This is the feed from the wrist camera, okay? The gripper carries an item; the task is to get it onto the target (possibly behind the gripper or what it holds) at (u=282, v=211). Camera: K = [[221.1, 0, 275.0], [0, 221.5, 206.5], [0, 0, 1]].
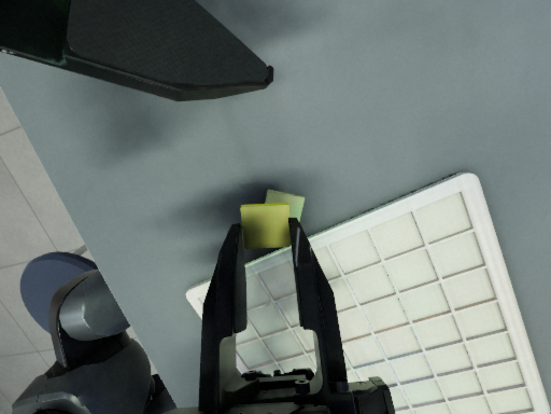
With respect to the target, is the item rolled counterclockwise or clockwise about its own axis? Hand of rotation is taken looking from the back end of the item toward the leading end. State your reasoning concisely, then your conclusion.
Across its leading end, its midline runs from (243,226) to (289,224)
Matched to the target, that would run from (243,221) to (289,228)
So it's rolled about 12° counterclockwise
So: counterclockwise
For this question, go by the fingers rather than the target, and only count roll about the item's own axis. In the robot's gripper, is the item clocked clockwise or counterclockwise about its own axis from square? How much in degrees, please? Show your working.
Across its leading end, its midline runs from (243,226) to (289,224)
Square in the fingers, that would run from (243,227) to (289,223)
So it's rolled about 2° clockwise
So: clockwise, 2°
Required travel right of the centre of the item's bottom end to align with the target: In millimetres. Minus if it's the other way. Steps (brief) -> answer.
Leading end at (266,225), target at (282,211)
Gap along the axis ≈ 32.5 mm
Pushed straight on, it lands at (273,207)
Its miss has a component of 9.7 px left
Scale that way ≈ 1.4 px/mm
Offset = 9.7 / 1.4 = 6.9 mm
So: 6.9
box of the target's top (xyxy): [261, 189, 305, 232]
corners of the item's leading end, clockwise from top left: (240,204), (289,202), (289,244), (245,246)
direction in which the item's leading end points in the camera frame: [-0.02, -0.38, 0.92]
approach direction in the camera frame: [0.12, -0.30, 0.95]
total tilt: 9°
